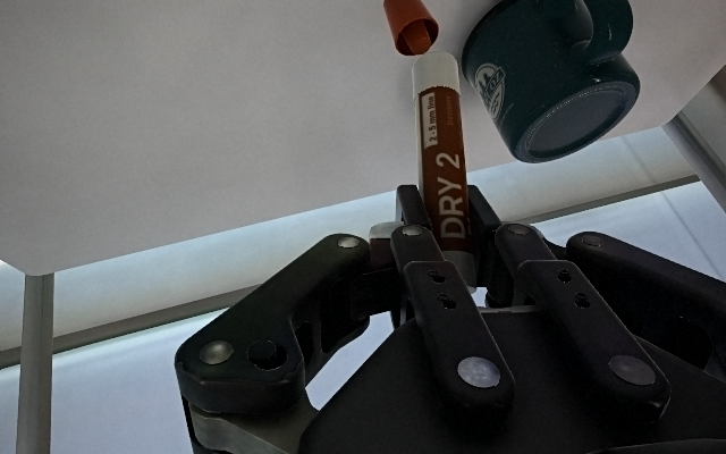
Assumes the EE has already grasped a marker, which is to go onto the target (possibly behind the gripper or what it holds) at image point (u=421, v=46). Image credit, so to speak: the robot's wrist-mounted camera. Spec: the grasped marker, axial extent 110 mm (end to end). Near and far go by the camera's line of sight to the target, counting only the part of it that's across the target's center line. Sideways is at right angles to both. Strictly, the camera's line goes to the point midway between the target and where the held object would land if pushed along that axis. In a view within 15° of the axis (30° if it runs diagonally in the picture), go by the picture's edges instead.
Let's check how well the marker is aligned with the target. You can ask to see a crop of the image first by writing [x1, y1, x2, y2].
[400, 10, 520, 130]
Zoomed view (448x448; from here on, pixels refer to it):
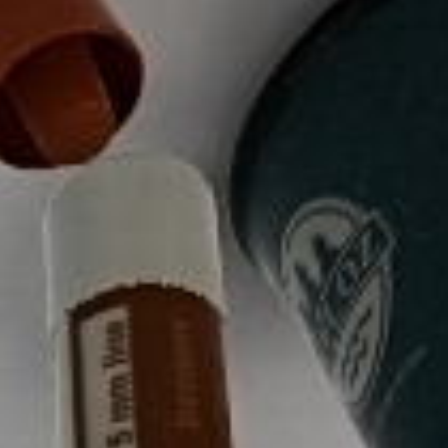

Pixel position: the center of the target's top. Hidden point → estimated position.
(79, 136)

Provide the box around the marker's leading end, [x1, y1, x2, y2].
[43, 147, 213, 265]

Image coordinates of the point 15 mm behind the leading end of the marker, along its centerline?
(137, 324)

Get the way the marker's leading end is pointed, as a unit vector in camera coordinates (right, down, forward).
[0.00, -0.93, 0.38]

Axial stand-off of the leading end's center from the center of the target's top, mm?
10.5 mm

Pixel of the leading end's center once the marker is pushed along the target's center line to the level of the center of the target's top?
(94, 141)

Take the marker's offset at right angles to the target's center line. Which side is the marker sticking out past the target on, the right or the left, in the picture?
right

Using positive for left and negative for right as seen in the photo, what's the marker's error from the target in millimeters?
-1.1 mm

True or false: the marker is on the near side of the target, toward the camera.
False

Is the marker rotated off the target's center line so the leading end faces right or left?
right

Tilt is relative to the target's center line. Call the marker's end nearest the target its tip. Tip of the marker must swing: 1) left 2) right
1
